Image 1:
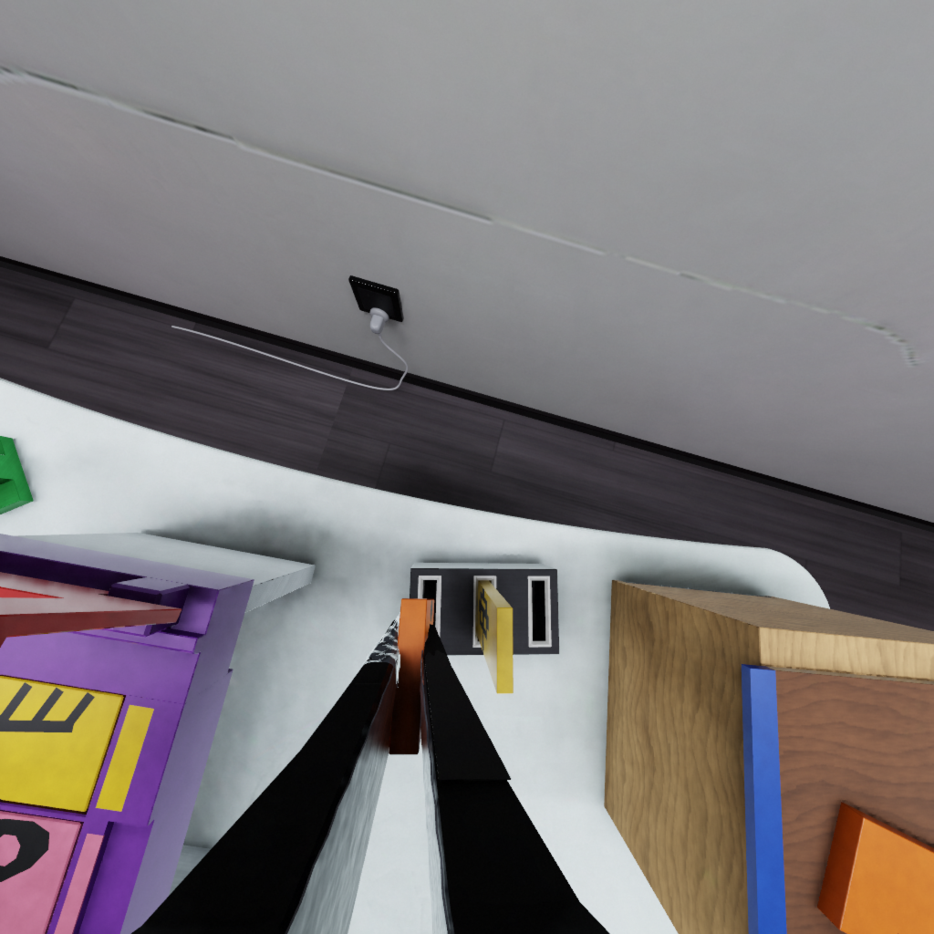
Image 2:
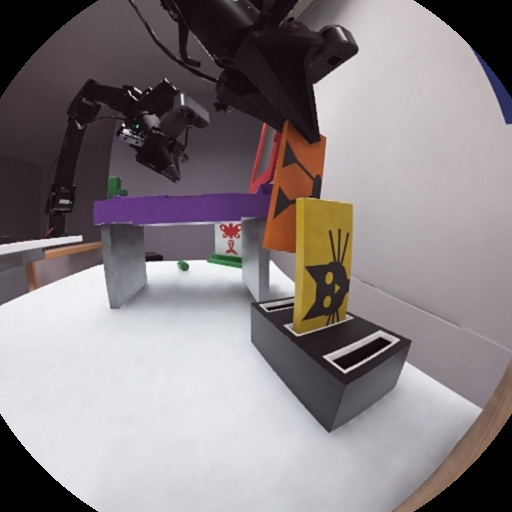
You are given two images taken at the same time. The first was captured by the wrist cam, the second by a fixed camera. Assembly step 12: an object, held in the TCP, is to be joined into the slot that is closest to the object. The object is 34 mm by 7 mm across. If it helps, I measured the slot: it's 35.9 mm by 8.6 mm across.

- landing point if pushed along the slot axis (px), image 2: (286, 303)

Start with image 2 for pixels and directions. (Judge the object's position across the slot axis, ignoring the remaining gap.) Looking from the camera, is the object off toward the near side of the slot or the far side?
Near side

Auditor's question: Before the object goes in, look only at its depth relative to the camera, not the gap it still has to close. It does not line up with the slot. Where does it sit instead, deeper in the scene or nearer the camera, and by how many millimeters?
Nearer the camera, 1.3 mm
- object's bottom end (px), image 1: (425, 635)

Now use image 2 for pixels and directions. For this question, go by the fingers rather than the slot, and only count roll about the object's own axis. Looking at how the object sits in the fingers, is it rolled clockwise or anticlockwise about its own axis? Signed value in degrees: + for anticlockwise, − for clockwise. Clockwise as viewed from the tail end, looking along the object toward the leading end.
-1
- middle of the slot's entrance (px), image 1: (428, 611)
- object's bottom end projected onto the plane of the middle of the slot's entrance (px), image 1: (428, 616)
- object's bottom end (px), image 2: (287, 252)
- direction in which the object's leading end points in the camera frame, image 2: [-0.18, 0.98, 0.05]
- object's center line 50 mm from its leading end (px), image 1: (419, 648)
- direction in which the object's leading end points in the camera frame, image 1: [-0.07, 0.36, 0.93]
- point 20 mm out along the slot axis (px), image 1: (427, 620)
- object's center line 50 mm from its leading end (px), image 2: (299, 179)
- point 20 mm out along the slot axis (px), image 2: (291, 275)
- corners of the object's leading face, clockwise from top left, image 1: (420, 598), (434, 599), (430, 674), (416, 674)

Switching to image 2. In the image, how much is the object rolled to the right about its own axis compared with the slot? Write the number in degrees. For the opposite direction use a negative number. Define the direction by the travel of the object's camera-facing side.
-1

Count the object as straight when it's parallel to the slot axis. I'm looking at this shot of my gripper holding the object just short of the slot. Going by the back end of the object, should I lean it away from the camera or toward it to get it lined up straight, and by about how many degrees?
Toward the camera, 7°

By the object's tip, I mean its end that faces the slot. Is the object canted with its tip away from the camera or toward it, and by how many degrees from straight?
Tip toward the camera, 7°
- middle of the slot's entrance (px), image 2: (290, 303)
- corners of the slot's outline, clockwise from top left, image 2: (262, 305), (307, 297), (316, 301), (268, 310)
